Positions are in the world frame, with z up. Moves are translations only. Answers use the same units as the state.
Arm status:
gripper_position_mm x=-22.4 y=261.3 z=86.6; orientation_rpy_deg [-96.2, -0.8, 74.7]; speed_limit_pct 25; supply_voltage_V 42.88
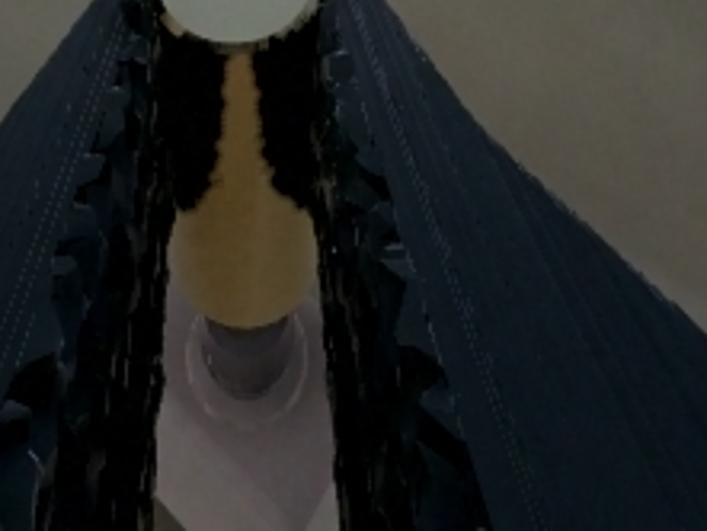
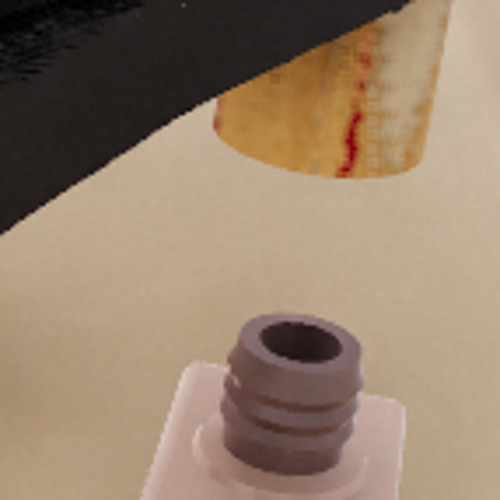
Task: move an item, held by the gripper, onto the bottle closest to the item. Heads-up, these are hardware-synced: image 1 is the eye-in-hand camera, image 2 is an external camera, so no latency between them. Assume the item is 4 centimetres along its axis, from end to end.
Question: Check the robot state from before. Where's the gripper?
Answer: x=-22.4 y=261.3 z=86.6
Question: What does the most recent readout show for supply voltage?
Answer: 42.88 V
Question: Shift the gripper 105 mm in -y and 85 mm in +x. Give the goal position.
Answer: x=62.6 y=156.3 z=86.6
